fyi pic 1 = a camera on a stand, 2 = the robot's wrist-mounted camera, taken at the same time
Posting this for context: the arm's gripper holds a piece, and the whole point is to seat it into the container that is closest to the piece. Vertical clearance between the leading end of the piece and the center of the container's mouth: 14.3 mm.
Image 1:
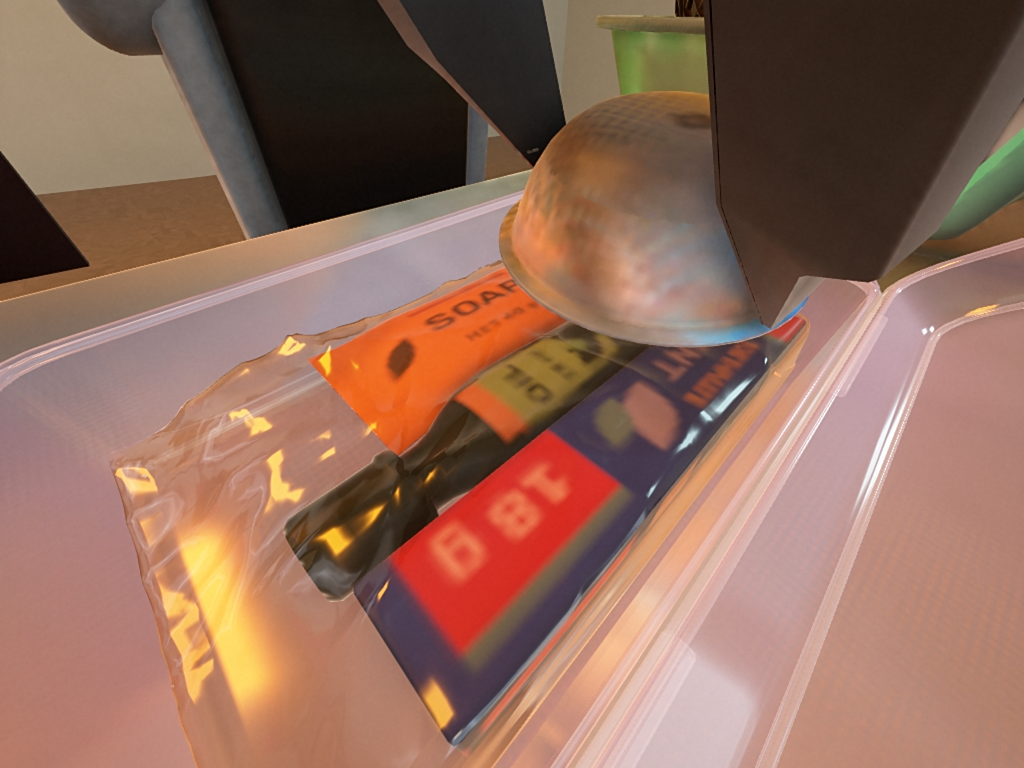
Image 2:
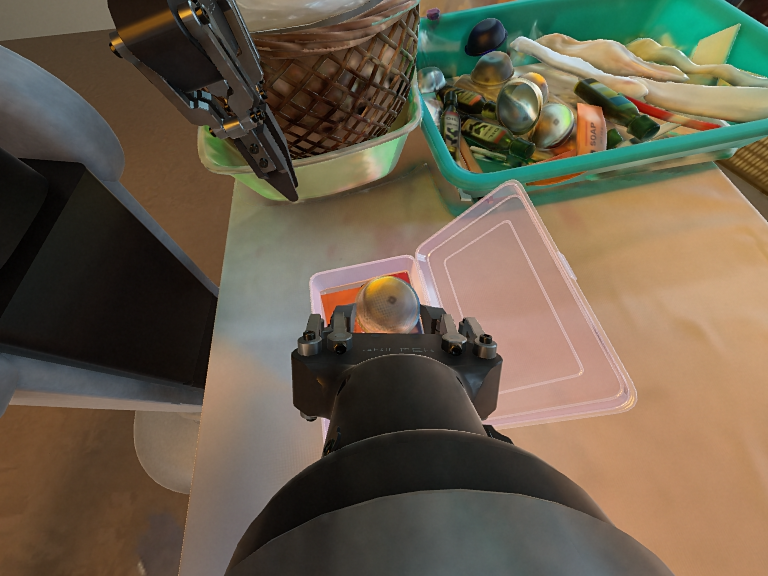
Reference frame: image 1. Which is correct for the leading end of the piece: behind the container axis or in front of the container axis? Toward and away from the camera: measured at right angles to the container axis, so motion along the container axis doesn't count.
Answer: behind
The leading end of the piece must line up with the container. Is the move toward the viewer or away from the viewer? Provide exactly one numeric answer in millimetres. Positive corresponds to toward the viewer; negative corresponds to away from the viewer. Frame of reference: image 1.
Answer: 9.8
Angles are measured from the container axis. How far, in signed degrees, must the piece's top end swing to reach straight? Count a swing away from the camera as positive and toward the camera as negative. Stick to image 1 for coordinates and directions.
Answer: +8°
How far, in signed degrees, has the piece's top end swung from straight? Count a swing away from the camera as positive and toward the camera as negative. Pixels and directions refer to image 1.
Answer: -8°
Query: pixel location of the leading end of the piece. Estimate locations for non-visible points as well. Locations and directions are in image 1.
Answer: [647, 239]
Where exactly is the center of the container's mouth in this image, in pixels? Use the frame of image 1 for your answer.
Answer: [504, 315]
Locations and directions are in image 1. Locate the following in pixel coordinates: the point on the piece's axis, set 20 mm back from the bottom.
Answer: [681, 121]
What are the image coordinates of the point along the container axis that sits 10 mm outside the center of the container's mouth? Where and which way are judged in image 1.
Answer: [504, 271]
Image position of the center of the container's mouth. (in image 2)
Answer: [375, 340]
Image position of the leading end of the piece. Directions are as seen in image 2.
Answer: [387, 306]
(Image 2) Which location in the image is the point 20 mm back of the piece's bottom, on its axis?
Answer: [388, 299]
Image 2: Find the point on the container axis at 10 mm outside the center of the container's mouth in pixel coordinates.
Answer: [374, 337]
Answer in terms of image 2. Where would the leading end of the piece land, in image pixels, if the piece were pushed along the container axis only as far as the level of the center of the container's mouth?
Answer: [388, 312]
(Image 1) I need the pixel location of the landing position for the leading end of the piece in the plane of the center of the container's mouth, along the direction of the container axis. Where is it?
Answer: [630, 303]
